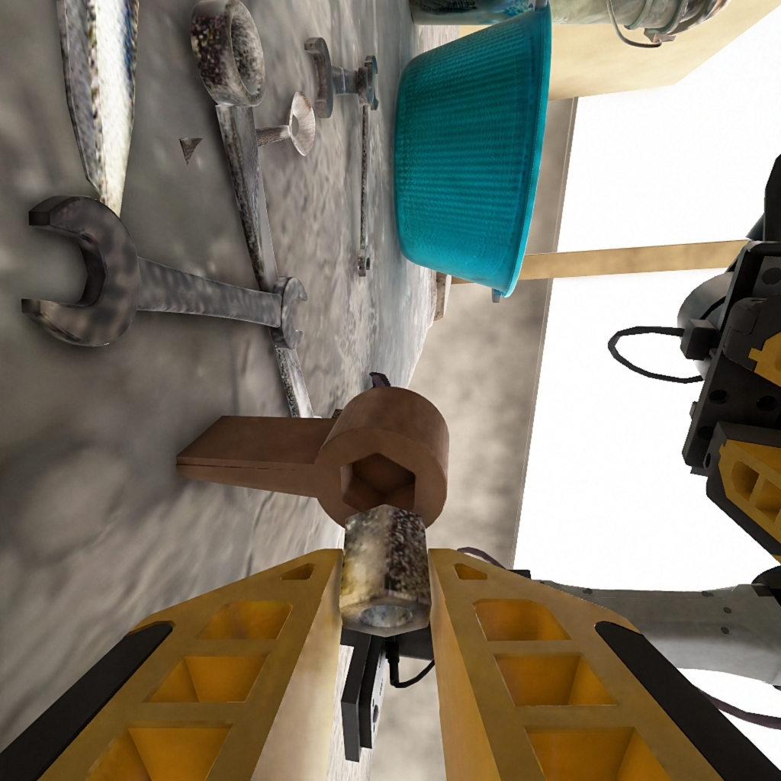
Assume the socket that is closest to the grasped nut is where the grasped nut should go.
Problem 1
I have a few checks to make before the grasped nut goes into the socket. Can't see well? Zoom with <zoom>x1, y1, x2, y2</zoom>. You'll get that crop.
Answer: <zoom>280, 410, 520, 650</zoom>
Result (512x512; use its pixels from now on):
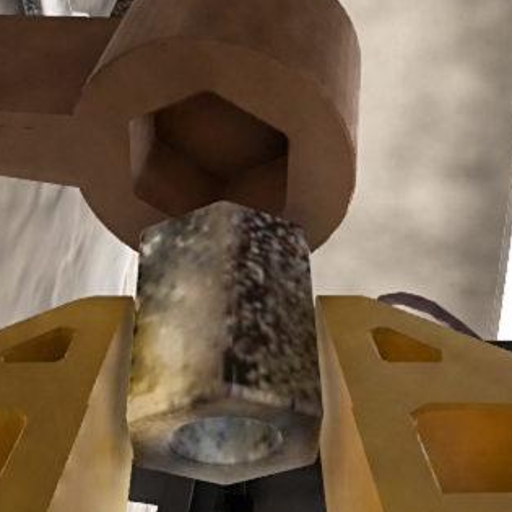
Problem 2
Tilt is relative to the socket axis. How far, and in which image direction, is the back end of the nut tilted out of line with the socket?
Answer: 12.2° to the right
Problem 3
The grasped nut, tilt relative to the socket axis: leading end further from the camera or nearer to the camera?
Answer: nearer
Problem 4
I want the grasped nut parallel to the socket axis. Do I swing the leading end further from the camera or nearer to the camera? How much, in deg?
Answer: further, 13.4°
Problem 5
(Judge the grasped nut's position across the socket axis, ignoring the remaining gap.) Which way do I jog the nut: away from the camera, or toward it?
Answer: toward
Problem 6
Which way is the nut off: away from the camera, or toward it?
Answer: away
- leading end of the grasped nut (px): (224, 256)
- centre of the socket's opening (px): (208, 166)
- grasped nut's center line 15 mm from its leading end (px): (225, 399)
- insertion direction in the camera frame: [0.15, -0.40, 0.90]
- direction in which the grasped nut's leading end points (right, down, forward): [-0.01, -0.63, 0.77]
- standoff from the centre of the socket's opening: 9.3 mm
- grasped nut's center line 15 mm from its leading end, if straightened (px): (197, 372)
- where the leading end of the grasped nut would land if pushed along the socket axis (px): (237, 199)
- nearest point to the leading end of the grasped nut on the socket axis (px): (192, 221)
